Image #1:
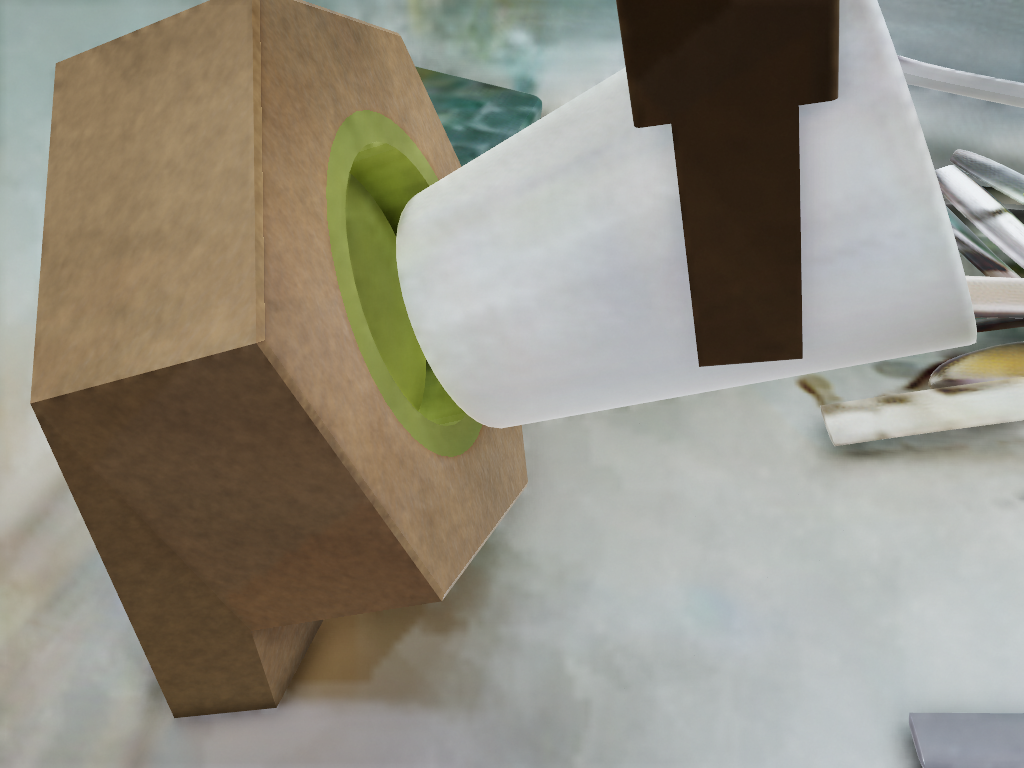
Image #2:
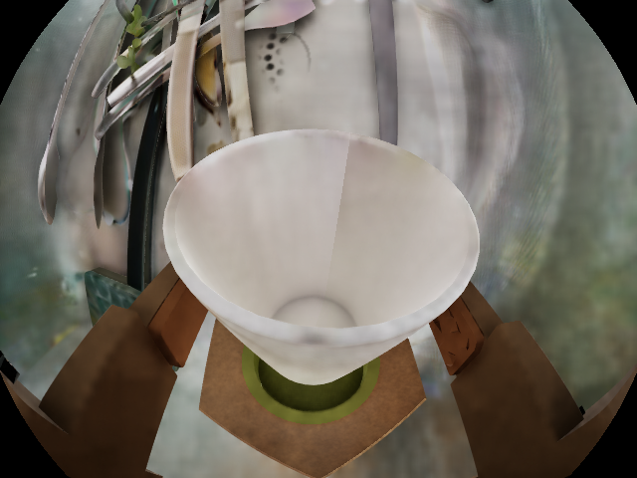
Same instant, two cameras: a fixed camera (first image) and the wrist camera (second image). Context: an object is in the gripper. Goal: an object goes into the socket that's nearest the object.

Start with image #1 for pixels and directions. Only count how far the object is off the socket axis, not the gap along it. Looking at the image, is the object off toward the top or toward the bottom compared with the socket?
It's off toward the bottom of the image.

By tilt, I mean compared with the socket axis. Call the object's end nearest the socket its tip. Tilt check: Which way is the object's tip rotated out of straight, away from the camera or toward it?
The tip is rotated 5° away from the camera.

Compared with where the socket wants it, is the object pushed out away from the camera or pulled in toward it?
Pushed out

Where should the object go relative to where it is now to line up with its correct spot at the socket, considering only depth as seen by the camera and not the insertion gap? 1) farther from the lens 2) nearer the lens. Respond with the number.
2

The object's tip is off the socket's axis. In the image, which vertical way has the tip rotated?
Down
